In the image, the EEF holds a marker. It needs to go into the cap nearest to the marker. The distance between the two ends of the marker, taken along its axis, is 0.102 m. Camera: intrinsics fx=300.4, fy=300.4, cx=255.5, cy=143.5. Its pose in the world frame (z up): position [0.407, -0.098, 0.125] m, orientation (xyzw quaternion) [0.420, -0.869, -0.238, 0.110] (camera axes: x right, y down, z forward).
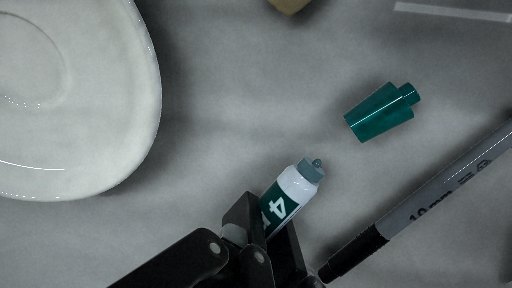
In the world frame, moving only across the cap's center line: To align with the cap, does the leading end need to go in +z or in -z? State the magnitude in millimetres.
-z, 3.5 mm
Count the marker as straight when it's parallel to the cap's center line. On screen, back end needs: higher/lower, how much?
Higher, 15.0°
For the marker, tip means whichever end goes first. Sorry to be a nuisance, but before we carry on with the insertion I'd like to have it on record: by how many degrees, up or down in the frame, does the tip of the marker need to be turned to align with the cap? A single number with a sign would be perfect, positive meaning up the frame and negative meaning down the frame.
-15.0°
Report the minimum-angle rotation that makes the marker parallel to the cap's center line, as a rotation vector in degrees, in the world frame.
[-8, 0, -13]
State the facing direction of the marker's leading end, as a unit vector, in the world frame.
[0.22, -0.97, -0.14]
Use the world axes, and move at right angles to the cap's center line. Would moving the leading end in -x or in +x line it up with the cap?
+x
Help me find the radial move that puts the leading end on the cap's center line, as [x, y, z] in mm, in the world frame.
[2.4, 0.0, -3.5]
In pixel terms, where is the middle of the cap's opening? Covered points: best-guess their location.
(352, 129)
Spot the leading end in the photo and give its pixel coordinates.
(320, 159)
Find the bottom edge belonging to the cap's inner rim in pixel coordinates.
(361, 142)
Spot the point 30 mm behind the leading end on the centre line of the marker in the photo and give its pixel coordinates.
(277, 205)
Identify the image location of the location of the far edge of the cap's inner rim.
(353, 129)
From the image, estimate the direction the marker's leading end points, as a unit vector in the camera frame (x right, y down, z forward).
[0.62, -0.73, -0.27]
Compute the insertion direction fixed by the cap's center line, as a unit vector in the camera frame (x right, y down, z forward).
[0.78, -0.53, -0.32]
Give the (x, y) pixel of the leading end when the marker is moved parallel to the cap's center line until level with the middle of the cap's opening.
(357, 137)
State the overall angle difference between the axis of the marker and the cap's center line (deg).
15.0 degrees
